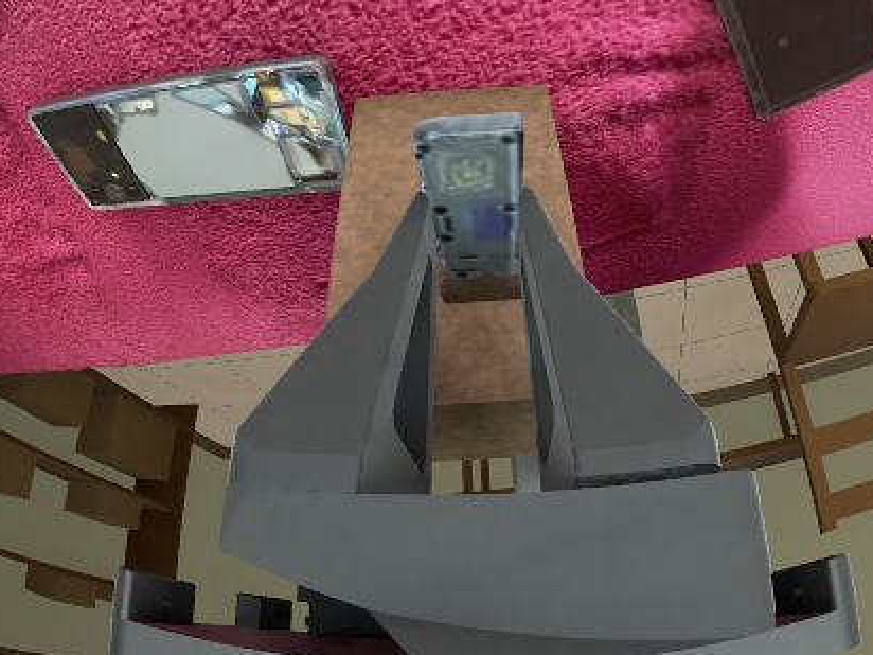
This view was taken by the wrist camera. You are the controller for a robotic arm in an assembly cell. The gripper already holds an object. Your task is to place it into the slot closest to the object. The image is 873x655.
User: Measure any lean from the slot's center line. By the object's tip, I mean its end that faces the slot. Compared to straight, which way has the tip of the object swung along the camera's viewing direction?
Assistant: Away from the camera
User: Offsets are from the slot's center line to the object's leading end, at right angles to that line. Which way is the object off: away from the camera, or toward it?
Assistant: away
